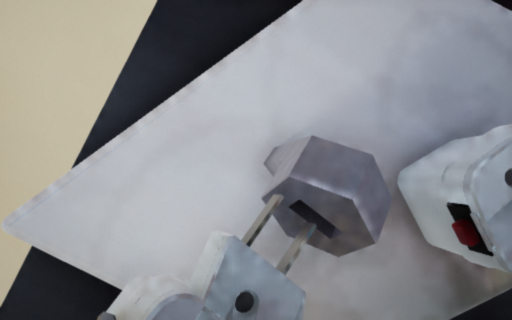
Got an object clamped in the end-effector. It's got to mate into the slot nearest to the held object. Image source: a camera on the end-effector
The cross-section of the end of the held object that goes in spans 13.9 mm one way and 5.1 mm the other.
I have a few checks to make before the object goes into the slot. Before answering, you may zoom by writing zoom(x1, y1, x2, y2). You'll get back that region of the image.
zoom(140, 100, 360, 320)
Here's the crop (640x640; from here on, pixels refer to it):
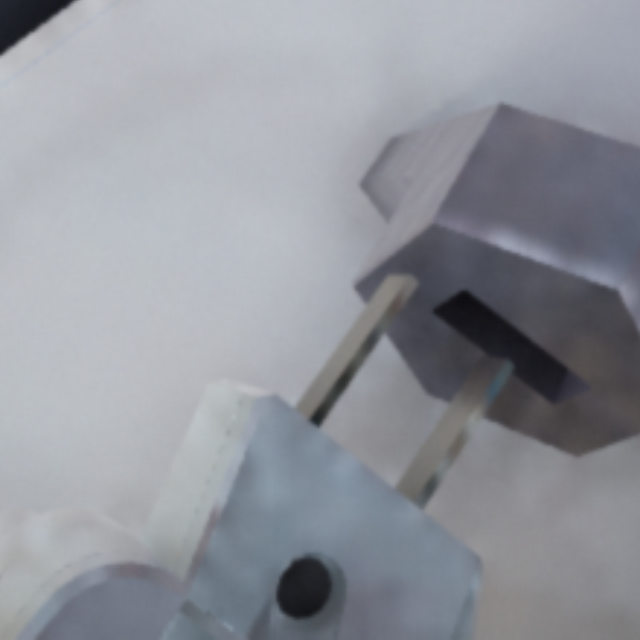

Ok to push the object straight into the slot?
No. Tilt the object's rear end 6.1° to the right and 16.8° toward the viewer, pivoting on its leading end. Turn it 9.7° anticlockwise, as seen from its rear end. Shift the object 6.1 mm to the right and 2.1 mm away from the viewer. Then slide it straight in.

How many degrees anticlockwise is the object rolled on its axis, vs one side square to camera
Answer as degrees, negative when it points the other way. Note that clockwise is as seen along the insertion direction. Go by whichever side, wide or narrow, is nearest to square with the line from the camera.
-23.8
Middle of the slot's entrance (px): (510, 348)
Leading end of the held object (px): (451, 319)
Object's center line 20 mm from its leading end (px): (329, 501)
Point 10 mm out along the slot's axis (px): (469, 433)
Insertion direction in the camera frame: [0.46, -0.68, 0.57]
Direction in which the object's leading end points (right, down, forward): [0.57, -0.76, 0.30]
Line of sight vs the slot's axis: 58.1°
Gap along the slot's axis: 1.5 mm
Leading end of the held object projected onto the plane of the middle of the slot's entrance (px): (458, 307)
